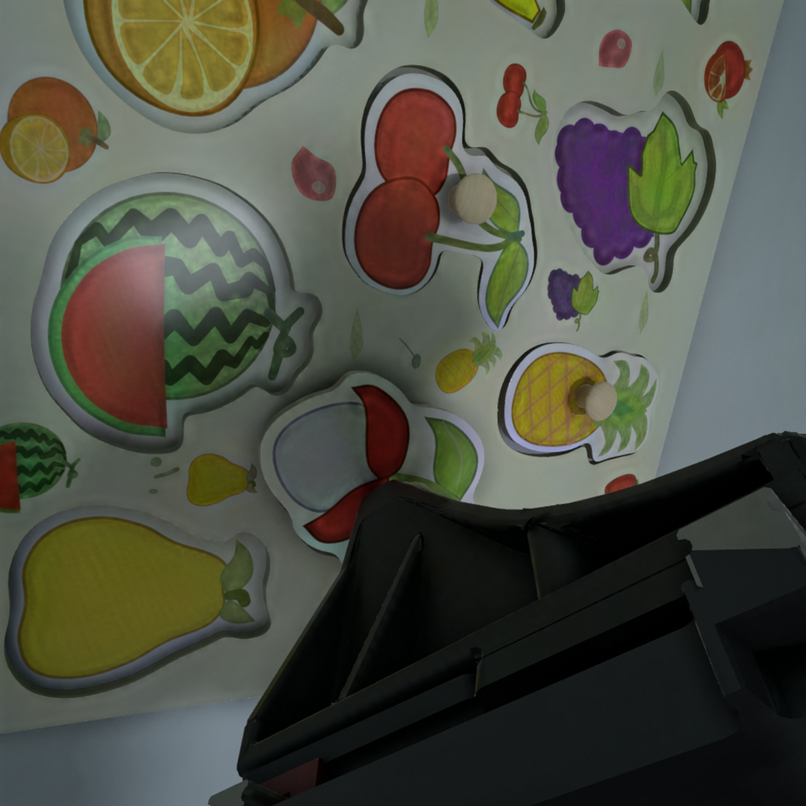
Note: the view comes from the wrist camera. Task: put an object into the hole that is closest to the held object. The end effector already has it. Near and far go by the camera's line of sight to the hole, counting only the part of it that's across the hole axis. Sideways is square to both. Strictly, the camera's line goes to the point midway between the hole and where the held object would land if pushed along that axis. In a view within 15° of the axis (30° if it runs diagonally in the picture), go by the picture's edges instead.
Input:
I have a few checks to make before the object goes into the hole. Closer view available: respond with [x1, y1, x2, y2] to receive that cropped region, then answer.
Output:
[190, 270, 620, 700]
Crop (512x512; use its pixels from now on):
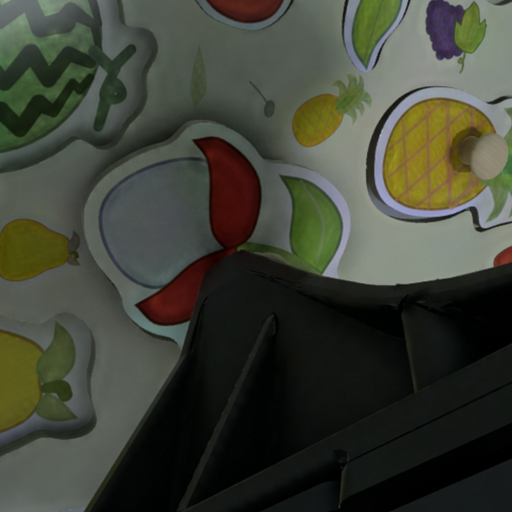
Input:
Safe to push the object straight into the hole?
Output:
Not yet. Tilt the object's tail end 4° toward the top of the picture and 6° further from the camera, pivoting on its leading end. Shift the object 1.0 mm toward the bottom of the picture and 5.4 mm further from the camera. Then push it straight in.
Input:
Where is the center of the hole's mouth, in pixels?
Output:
(235, 256)
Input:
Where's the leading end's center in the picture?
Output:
(235, 251)
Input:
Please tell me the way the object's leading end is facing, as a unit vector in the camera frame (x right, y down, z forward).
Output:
[-0.35, -0.23, 0.91]
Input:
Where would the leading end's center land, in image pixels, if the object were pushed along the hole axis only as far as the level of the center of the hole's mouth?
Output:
(223, 242)
